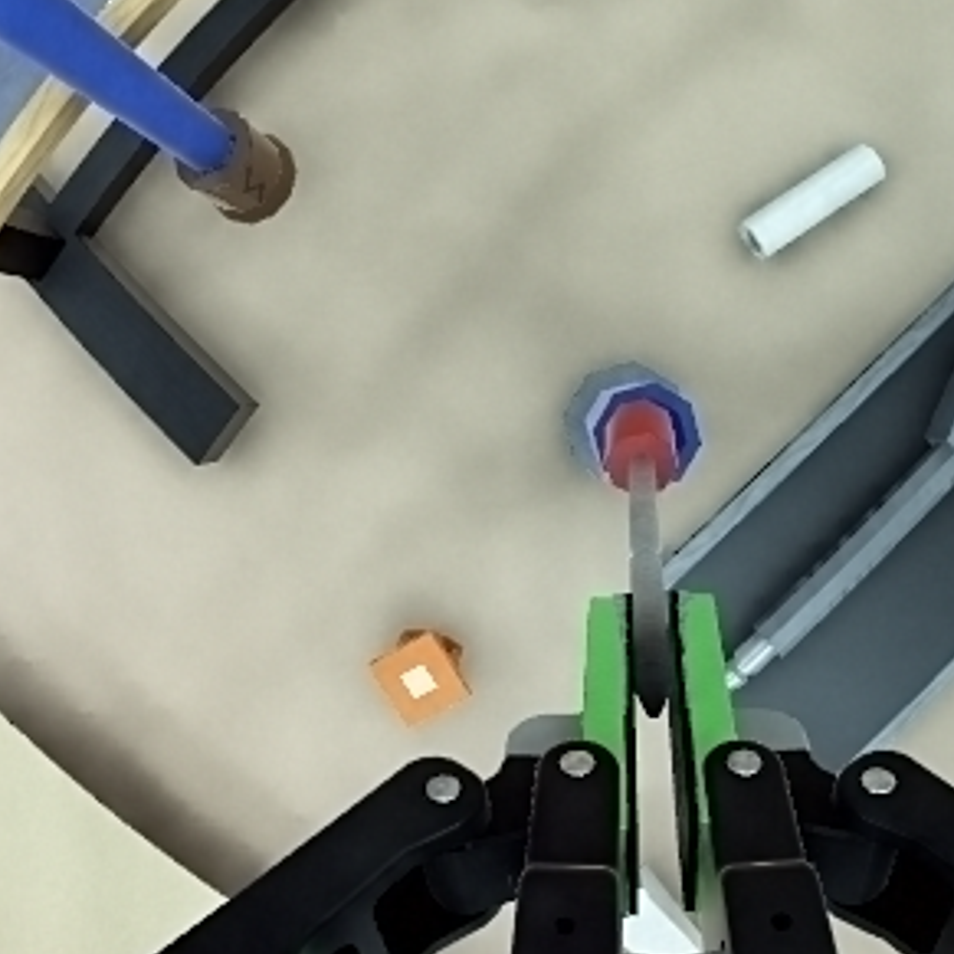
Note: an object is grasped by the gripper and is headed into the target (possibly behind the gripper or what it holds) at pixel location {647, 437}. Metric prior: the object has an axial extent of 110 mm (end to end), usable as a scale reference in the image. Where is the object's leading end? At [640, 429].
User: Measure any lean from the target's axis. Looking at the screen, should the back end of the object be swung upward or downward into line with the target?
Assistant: upward
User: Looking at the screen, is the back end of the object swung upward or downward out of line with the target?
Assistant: downward
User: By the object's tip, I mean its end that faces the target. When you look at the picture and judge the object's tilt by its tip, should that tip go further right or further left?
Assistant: The tip should go further left.
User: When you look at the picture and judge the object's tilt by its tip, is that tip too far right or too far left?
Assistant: The tip is too far right.
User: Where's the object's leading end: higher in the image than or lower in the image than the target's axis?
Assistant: higher
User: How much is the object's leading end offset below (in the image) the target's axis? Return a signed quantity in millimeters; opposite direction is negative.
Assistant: -2
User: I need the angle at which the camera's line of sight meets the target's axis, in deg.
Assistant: 7
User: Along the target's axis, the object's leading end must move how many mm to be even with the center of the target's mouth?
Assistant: Unclear from nearly end-on: roughly 0 to 23 mm. A look from the side would settle it.
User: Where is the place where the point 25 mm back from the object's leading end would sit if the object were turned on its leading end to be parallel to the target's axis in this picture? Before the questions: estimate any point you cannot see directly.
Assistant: [649, 434]
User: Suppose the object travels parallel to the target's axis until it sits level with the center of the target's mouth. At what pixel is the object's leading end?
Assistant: [638, 428]
